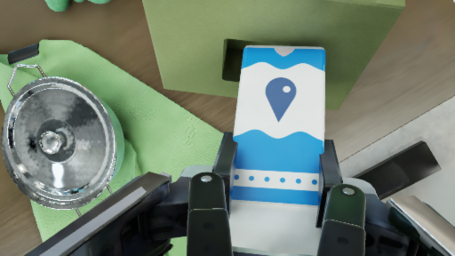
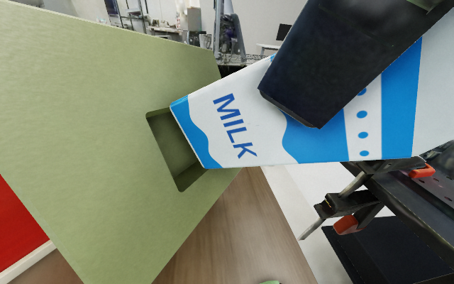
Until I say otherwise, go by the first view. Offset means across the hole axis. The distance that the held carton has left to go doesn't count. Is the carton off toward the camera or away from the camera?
toward the camera
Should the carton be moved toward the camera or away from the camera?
away from the camera
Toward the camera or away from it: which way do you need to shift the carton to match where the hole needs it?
Away
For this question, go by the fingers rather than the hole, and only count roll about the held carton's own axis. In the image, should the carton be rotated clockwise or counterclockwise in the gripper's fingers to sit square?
clockwise
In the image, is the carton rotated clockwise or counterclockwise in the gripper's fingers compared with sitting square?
counterclockwise
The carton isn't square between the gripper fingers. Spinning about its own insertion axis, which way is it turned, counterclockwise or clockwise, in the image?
counterclockwise
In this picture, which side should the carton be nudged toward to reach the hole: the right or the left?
It should be nudged toward the left.
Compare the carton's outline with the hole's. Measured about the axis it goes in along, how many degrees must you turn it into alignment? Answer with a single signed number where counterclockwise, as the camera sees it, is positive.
-10 degrees
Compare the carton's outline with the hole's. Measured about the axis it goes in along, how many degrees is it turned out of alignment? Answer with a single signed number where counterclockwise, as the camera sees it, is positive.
+10 degrees
